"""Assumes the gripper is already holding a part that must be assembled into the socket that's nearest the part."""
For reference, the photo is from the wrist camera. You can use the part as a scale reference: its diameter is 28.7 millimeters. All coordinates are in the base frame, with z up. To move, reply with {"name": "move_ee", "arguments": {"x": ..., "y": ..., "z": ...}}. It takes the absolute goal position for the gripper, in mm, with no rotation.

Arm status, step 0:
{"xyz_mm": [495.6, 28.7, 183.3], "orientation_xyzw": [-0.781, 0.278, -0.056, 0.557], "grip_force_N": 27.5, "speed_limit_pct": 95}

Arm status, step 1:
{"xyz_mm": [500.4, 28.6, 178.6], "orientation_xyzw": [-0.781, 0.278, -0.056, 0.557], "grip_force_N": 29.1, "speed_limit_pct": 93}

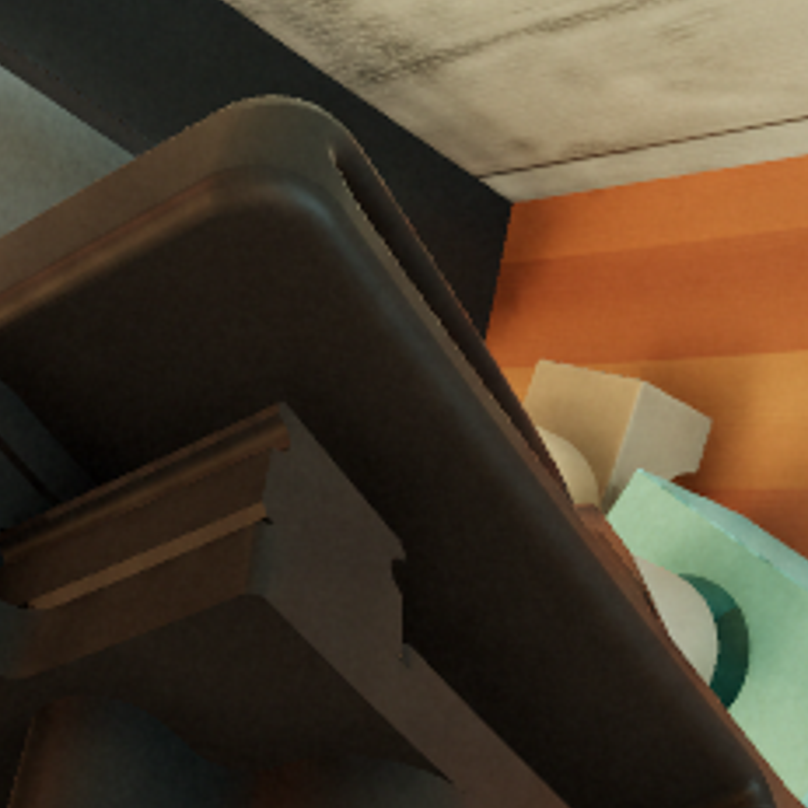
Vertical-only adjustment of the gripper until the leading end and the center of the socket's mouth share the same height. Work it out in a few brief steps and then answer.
Now at [500.4, 28.6, 178.6]
Move by [0.0, 0.0, -8.0]
x: 500.4 + 0.0 = 500.4
y: 28.6 + 0.0 = 28.6
z: 178.6 - 8.0 = 170.6
So: {"name": "move_ee", "arguments": {"x": 500.4, "y": 28.6, "z": 170.6}}

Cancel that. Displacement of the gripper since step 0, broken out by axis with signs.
[4.8, -0.1, -4.7]
